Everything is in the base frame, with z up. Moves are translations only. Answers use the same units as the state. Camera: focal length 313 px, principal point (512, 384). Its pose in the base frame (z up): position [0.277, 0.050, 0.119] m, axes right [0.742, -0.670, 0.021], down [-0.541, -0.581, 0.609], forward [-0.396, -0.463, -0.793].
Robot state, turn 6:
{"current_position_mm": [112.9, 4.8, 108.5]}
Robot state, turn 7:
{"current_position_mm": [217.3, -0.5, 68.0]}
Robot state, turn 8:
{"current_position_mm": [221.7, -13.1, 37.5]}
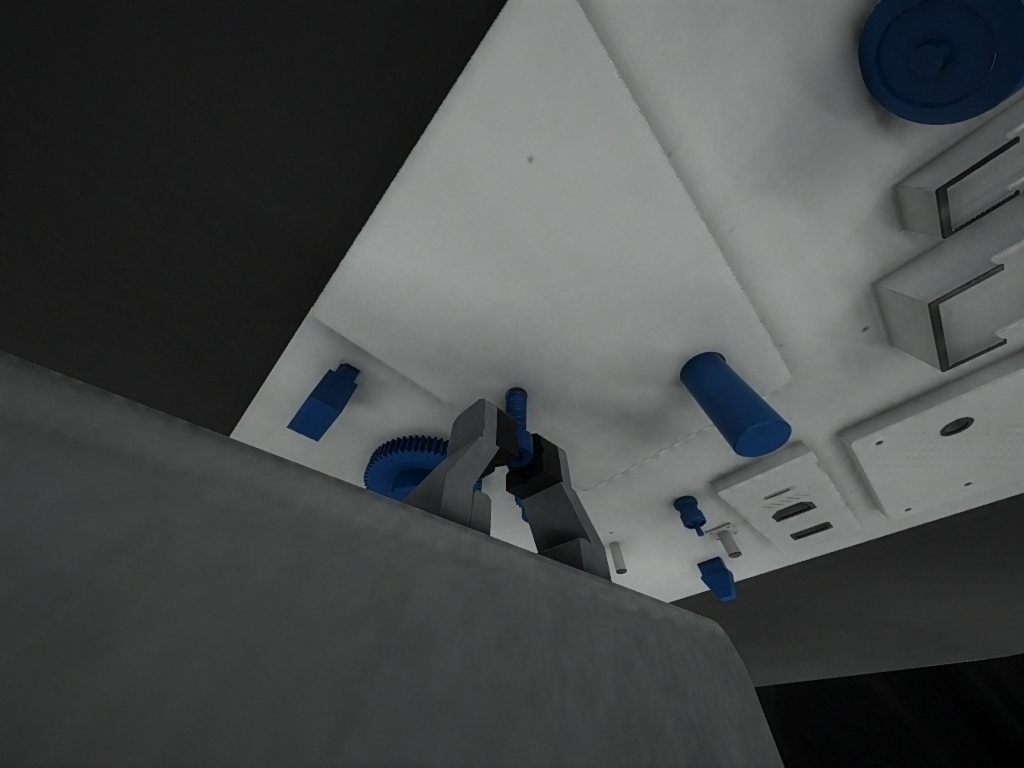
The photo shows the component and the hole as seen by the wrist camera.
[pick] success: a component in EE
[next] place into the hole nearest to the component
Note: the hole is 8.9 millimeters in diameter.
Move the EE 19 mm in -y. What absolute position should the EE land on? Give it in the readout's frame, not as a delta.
[221.7, -32.1, 37.5]
